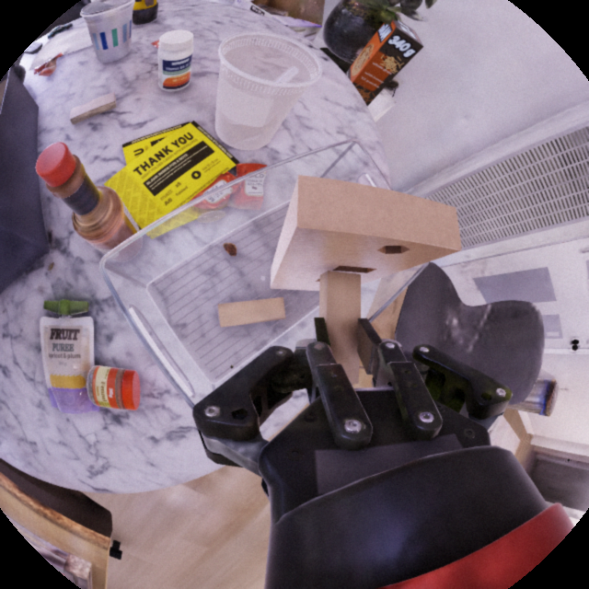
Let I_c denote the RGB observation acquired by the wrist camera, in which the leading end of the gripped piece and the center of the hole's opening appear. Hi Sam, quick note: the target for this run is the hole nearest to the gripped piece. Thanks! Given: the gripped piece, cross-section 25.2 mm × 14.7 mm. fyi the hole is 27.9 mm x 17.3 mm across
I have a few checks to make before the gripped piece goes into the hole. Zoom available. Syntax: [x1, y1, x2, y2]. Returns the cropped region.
[270, 240, 430, 400]
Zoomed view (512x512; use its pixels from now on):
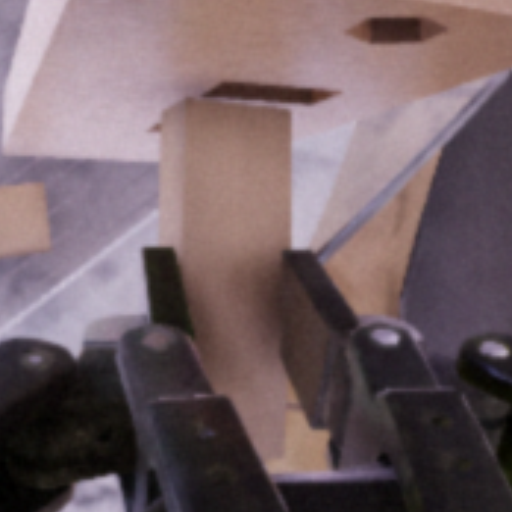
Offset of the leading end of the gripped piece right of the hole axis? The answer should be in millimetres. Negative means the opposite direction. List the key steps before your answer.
Leading end at [225, 109], hole at [271, 93]
Gap along the axis ≈ 3.6 mm
Pushed straight in, it lands at [225, 93]
Its miss has a component of 46.1 px left
Scale that way ≈ 4.52 px/mm
Offset = 46.1 / 4.52 = 10.2 mm
Answer: -10.2
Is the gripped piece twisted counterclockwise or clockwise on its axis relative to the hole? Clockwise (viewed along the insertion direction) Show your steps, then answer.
Across its leading end, its midline runs from [171, 104] to [276, 115]
Matched to the hole, that would run from [169, 105] to [278, 113]
So it's rolled about 6° clockwise
Answer: clockwise
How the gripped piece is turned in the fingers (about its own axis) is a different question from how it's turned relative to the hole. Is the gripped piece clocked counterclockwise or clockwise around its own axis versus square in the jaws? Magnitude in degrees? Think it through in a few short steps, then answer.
Across its leading end, its midline runs from [171, 104] to [276, 115]
Square in the fingers, that would run from [168, 107] to [280, 112]
So it's rolled about 14° clockwise
Answer: clockwise, 14°
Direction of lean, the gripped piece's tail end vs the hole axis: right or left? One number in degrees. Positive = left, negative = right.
0
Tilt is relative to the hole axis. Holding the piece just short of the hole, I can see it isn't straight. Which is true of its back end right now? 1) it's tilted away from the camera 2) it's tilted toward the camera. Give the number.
2
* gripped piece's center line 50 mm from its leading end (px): [221, 340]
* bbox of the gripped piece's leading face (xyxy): [160, 96, 291, 121]
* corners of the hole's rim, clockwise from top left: [199, 96], [224, 81], [345, 91], [312, 105]
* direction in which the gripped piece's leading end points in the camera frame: [0.03, -0.99, 0.14]
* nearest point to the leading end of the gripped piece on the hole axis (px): [271, 110]
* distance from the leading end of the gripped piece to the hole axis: 10.2 mm
